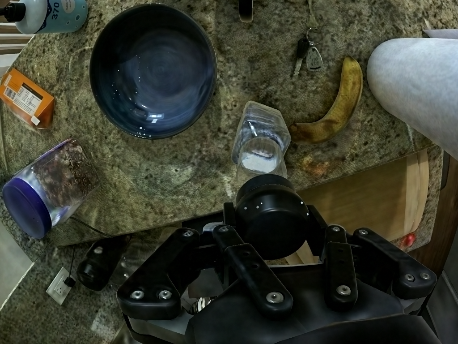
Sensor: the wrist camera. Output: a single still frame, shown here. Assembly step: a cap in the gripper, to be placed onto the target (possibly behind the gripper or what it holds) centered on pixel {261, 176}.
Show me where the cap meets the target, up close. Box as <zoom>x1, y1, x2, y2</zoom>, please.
<zoom>170, 130, 320, 280</zoom>
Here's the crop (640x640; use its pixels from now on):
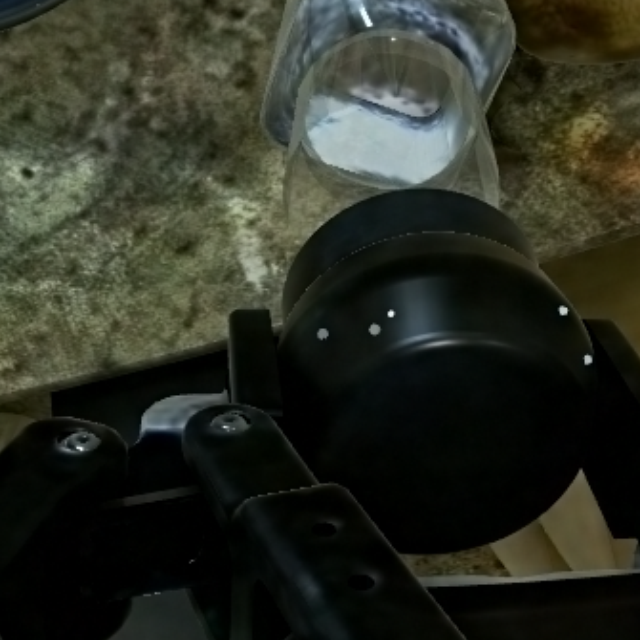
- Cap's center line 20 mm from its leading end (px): (427, 371)

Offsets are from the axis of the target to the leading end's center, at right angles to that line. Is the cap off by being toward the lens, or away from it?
Away from the lens, 6.4 mm.

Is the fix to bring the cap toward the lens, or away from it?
Toward the lens, 6.4 mm.
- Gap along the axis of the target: 27.1 mm
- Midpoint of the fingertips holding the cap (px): (418, 357)
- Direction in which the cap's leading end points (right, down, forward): [0.01, -0.45, 0.89]

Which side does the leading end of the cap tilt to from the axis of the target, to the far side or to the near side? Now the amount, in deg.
1° to the far side

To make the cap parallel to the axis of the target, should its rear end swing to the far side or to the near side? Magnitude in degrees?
1° to the far side
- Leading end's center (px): (412, 303)
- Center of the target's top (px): (391, 200)
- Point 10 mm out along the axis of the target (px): (392, 226)
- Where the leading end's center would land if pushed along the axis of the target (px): (408, 227)
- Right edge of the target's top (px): (497, 194)

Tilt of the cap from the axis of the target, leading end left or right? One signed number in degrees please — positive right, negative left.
-5

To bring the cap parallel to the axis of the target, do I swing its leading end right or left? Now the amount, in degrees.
5° right
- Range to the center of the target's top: 20.2 cm
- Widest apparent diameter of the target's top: 209 px
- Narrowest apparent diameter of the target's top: 182 px
